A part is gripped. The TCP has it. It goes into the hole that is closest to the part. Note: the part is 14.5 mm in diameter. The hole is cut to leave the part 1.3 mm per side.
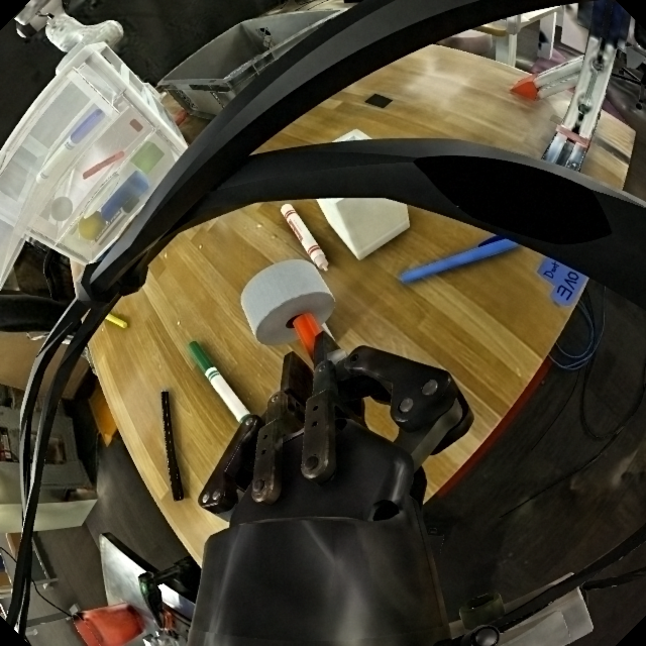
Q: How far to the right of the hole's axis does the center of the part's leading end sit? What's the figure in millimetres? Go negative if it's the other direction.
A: 4

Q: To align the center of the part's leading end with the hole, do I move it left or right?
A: Left

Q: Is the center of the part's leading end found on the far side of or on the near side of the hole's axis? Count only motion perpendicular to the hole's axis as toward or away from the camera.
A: Near side

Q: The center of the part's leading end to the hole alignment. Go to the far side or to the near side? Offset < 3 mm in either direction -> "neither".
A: Far side

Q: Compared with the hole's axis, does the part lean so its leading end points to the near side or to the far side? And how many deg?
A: 4° to the near side
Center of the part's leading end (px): (302, 319)
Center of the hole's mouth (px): (296, 321)
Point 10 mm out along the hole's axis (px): (302, 332)
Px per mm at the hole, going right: 1.4
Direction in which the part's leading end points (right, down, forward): [-0.45, -0.83, 0.34]
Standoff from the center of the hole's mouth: 4 mm
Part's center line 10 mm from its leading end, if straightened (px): (308, 330)
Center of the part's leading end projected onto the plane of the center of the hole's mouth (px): (299, 314)
